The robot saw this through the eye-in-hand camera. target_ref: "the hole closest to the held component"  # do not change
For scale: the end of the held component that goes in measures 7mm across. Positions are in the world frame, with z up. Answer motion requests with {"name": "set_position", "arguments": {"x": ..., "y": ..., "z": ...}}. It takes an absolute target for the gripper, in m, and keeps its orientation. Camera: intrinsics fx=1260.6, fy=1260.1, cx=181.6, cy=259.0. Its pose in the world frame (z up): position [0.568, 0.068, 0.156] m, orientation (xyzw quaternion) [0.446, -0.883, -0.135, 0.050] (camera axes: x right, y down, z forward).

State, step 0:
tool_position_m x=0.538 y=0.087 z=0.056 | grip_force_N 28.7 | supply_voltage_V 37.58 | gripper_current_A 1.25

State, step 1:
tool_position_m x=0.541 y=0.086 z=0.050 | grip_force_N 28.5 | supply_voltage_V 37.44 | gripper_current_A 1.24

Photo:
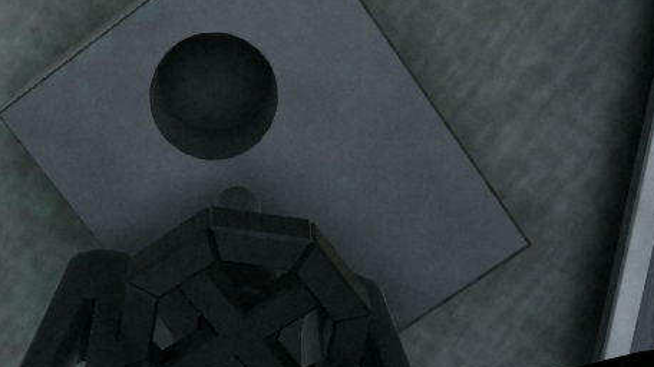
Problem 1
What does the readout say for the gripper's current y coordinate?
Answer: 0.086

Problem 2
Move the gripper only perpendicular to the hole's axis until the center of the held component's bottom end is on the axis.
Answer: {"name": "set_position", "arguments": {"x": 0.550, "y": 0.082, "z": 0.050}}

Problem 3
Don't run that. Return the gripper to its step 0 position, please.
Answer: {"name": "set_position", "arguments": {"x": 0.538, "y": 0.087, "z": 0.056}}
